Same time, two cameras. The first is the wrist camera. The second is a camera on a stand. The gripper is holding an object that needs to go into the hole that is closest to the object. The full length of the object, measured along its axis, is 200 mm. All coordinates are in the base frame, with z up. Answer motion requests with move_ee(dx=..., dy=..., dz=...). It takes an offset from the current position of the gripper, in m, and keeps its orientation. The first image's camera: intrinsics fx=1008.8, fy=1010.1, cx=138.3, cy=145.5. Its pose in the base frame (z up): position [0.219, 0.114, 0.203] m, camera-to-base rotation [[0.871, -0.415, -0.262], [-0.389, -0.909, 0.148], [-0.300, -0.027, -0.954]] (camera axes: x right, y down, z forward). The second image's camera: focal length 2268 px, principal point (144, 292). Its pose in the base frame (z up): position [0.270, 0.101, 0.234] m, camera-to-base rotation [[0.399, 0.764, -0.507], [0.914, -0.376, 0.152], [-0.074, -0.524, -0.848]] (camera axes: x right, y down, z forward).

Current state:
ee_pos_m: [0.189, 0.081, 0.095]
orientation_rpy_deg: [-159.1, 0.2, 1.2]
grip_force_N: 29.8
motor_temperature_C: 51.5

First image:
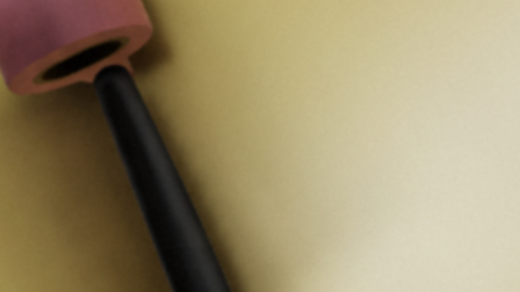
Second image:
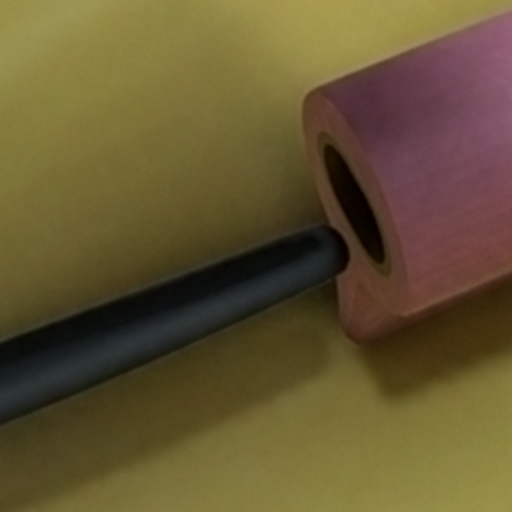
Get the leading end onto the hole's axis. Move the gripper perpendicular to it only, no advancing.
move_ee(dx=-0.002, dy=0.000, dz=0.001)
